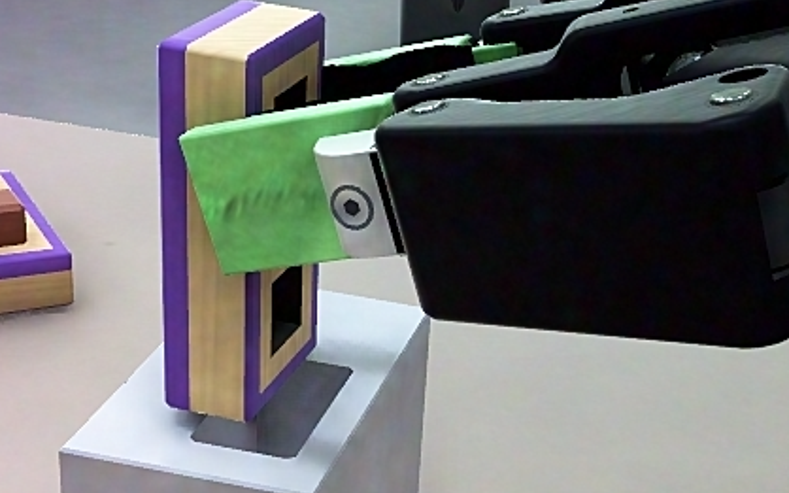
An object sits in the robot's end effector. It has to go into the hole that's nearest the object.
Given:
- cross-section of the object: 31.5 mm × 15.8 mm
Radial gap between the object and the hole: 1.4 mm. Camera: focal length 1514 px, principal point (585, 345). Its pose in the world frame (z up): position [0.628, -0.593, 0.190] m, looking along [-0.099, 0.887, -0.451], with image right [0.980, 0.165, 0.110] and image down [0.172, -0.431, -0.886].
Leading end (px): (243, 377)
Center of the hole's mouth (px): (275, 402)
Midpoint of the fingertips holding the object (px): (245, 167)
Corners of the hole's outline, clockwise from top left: (259, 351), (355, 368), (293, 460), (187, 440)
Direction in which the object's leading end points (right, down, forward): [-0.10, 0.89, 0.44]
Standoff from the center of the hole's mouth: 2.7 mm
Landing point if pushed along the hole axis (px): (243, 390)
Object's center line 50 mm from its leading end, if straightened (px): (246, 108)
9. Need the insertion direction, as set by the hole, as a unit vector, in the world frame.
[0.00, 0.00, -1.00]
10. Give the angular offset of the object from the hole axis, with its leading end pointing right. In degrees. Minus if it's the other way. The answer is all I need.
0
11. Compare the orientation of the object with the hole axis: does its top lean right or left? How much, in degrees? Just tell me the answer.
0°
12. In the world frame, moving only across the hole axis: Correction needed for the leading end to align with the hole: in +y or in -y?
-y
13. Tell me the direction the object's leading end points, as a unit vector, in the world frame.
[0.01, -0.01, -1.00]
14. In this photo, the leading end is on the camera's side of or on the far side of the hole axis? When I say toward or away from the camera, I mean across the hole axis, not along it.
Far side
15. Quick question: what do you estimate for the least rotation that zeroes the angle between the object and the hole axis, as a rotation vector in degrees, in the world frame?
[1, 0, 0]
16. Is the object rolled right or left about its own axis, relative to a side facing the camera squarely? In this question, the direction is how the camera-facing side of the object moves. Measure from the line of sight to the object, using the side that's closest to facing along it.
Left
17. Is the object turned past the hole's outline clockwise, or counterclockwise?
clockwise
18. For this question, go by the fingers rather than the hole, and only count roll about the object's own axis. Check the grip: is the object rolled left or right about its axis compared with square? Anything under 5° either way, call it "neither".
neither
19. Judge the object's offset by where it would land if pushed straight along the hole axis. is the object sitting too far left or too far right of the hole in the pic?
too far left
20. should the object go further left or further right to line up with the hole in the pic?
further right
